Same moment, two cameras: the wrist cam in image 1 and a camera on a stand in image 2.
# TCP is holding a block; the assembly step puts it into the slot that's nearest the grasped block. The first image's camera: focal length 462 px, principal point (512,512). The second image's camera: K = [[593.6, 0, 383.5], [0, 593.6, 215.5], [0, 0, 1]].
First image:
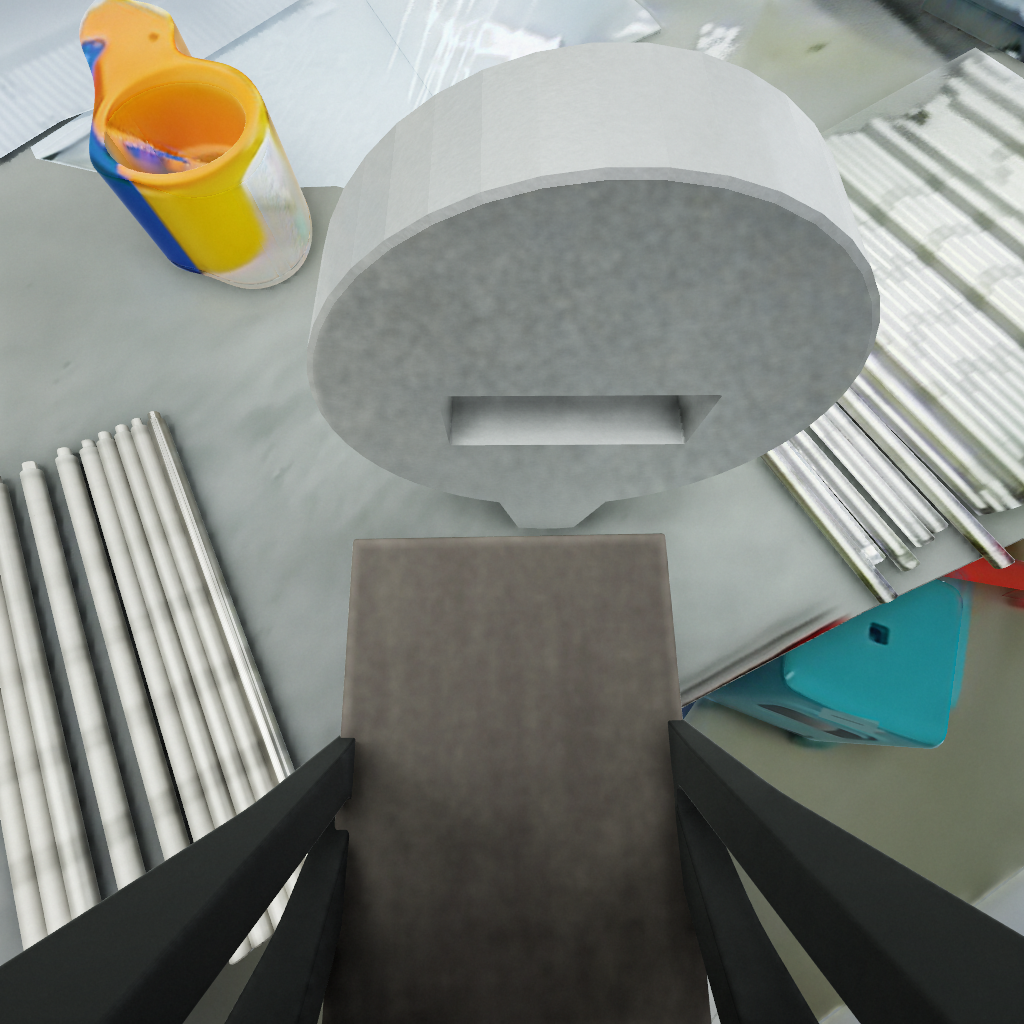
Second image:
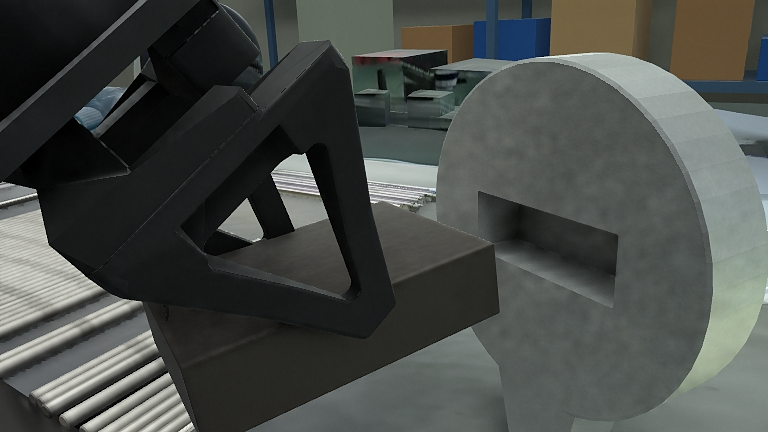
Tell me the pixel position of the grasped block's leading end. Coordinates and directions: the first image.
(509,544)
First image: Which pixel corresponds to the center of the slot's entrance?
(573,422)
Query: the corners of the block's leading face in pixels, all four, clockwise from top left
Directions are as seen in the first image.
(352,538), (666,532), (637,549), (383,554)
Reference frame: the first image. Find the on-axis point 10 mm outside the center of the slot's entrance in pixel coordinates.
(575,456)
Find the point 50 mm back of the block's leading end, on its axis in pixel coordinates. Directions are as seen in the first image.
(513,768)
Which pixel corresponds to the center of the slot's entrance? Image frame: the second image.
(537,242)
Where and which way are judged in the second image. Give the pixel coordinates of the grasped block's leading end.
(435,250)
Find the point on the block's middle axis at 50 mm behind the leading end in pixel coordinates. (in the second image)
(312,297)
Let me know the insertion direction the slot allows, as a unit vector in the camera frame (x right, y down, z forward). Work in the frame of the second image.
[0.86, -0.19, 0.47]
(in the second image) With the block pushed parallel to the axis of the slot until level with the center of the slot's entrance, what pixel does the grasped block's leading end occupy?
(506,231)
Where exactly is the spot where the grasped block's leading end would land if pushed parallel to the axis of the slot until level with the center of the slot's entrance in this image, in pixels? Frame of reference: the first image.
(508,423)
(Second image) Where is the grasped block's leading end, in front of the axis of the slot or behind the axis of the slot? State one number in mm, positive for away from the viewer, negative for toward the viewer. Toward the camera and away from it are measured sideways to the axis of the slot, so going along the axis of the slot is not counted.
+15.8
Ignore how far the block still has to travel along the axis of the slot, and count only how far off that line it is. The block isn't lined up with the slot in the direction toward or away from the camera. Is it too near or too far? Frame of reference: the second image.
Too far
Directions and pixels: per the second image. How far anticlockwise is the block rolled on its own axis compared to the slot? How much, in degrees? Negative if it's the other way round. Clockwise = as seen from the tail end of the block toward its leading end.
+1
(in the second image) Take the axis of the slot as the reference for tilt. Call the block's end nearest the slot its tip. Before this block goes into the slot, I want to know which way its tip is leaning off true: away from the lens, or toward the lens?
Toward the lens
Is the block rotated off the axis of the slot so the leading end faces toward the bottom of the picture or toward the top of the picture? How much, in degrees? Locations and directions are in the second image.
up, 5°
